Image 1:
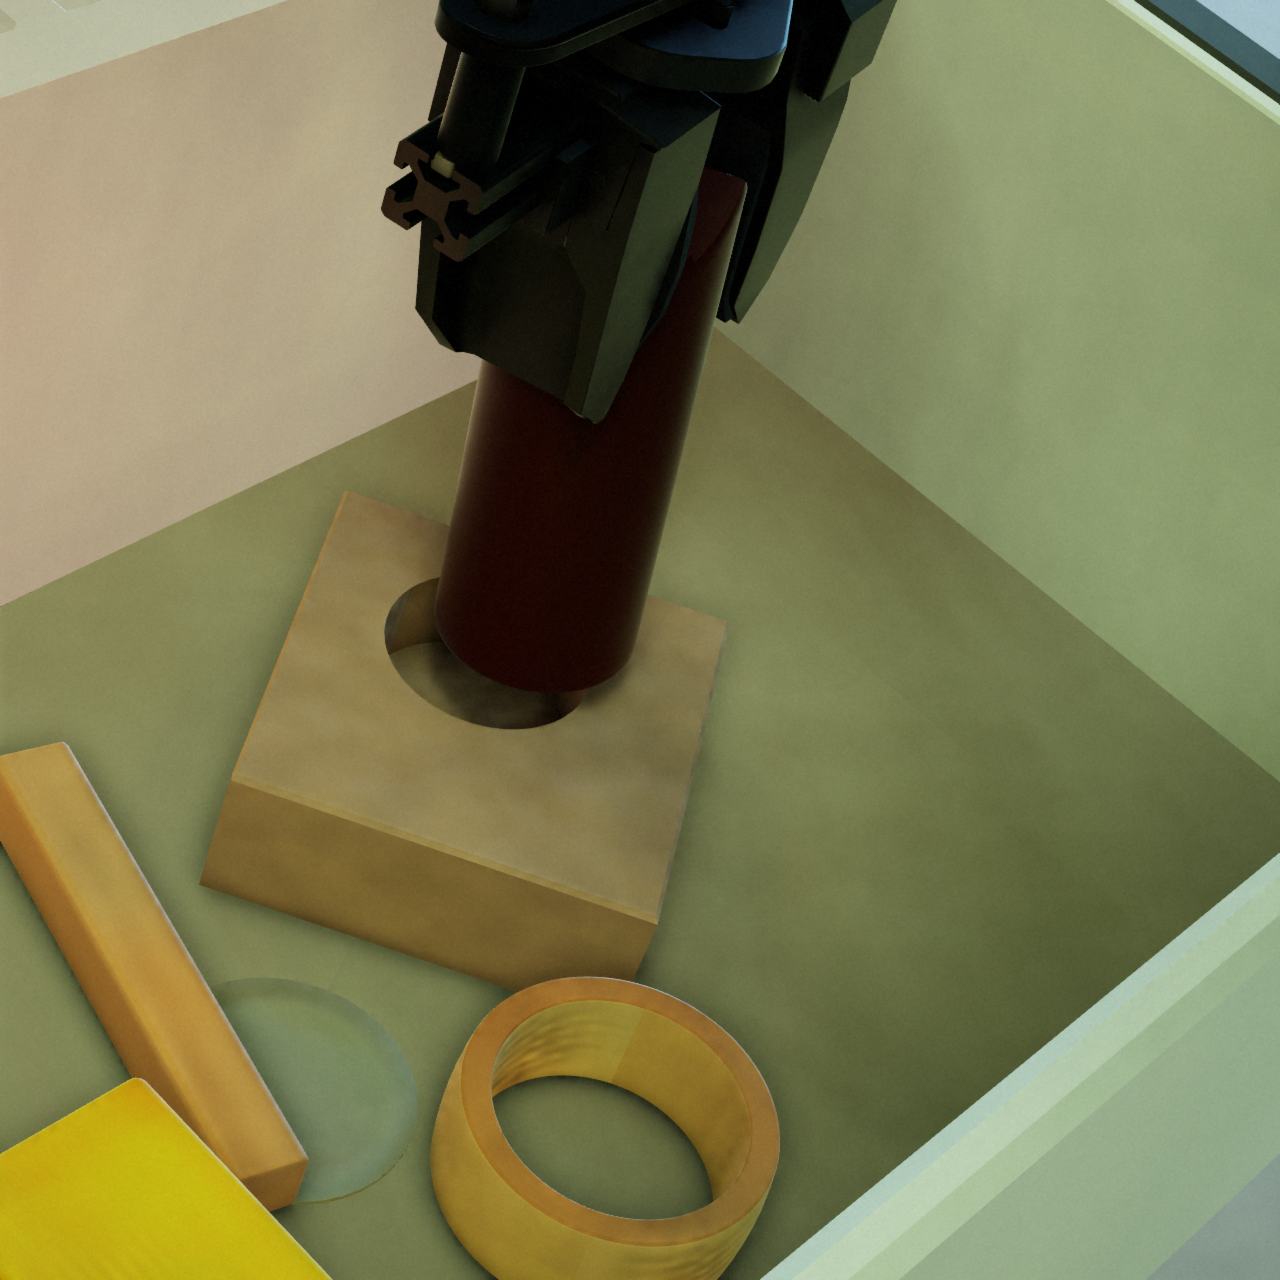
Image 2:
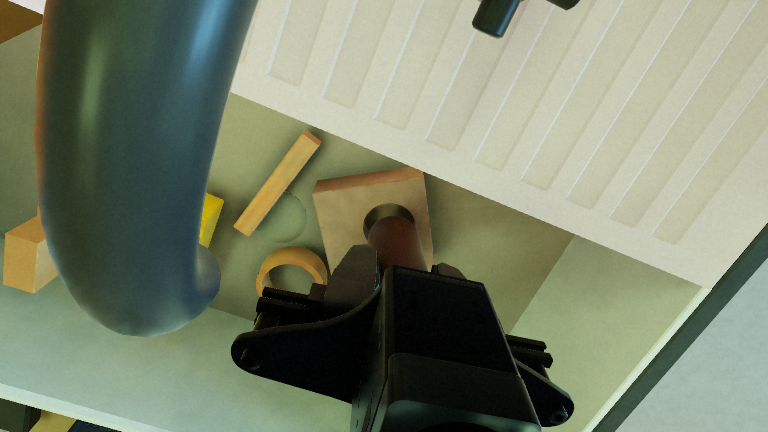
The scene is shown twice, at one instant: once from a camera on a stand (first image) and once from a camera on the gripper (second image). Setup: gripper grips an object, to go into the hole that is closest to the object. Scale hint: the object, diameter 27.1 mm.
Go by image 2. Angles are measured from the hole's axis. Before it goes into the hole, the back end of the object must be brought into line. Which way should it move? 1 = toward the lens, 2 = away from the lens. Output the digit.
2

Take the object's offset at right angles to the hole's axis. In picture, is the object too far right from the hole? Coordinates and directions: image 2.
Yes

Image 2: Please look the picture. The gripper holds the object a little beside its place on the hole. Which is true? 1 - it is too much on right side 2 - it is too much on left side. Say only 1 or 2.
1

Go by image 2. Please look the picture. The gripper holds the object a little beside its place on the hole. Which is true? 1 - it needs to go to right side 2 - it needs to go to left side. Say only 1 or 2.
2

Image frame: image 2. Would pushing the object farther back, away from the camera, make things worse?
Yes
